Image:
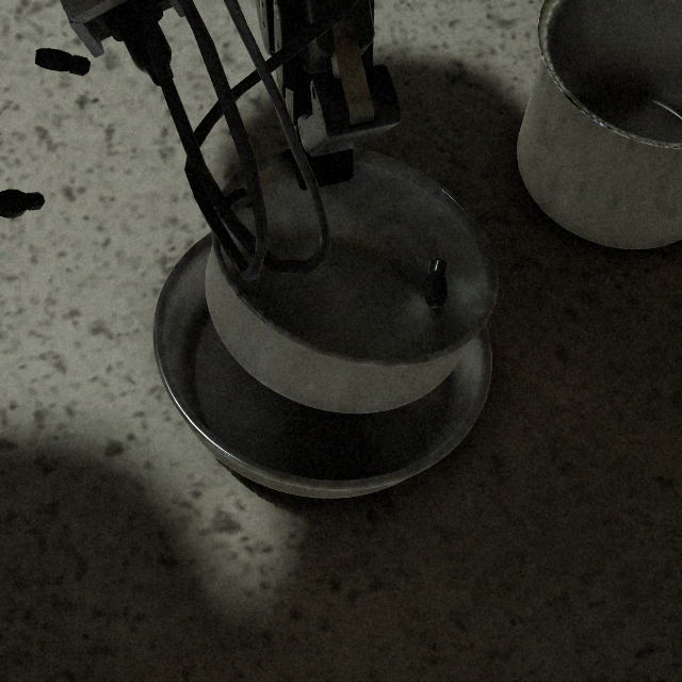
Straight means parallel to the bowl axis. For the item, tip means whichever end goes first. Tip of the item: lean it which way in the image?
Right

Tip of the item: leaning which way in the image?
Left

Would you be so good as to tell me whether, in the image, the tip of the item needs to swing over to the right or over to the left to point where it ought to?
It needs to swing 5° over to the right.

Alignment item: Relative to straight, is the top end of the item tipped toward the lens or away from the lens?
The top end is tipped 8° away from the lens.
